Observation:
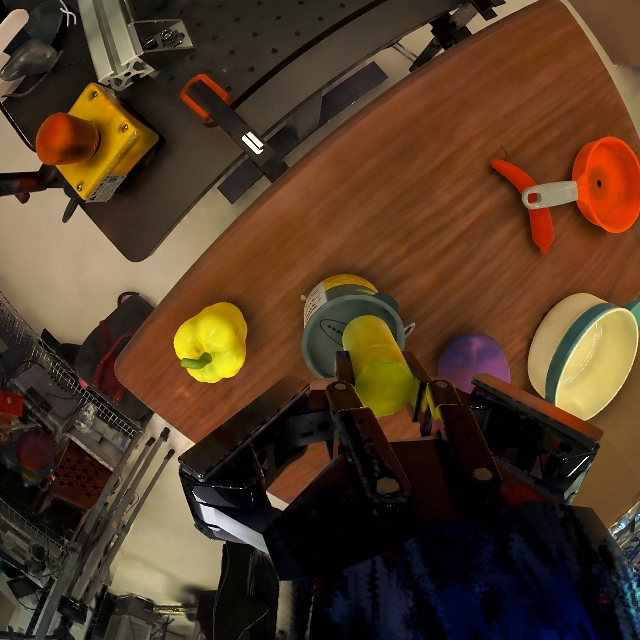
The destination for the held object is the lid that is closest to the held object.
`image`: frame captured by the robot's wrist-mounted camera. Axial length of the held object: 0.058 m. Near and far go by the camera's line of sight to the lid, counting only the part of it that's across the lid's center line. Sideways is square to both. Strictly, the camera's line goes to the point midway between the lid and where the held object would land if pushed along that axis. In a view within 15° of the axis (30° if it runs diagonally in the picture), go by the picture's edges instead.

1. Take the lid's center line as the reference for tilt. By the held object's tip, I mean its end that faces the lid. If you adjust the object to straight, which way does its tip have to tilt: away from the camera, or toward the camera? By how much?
Toward the camera, 2 degrees
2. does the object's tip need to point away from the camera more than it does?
no
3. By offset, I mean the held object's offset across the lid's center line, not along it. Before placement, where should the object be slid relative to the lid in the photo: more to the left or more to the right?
It should be slid more to the left.
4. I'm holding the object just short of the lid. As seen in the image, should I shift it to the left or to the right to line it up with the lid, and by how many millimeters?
To the left, 8.4 mm
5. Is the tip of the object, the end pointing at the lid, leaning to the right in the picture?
Yes
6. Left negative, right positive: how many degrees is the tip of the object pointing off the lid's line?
2°
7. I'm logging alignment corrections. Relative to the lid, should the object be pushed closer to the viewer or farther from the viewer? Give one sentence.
It should be pushed farther from the viewer.
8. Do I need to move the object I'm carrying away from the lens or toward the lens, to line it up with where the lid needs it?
I need to move it away from the lens.
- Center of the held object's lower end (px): [366, 337]
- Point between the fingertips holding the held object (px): [373, 367]
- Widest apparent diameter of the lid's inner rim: 95 px
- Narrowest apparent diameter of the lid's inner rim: 84 px
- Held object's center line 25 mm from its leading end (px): [372, 356]
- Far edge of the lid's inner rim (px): [368, 381]
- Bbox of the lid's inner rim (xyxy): [307, 300, 400, 384]
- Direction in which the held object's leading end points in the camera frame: [0.00, -0.36, 0.93]
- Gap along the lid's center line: 3.5 mm
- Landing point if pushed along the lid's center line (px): [365, 335]
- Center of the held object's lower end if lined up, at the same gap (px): [355, 347]
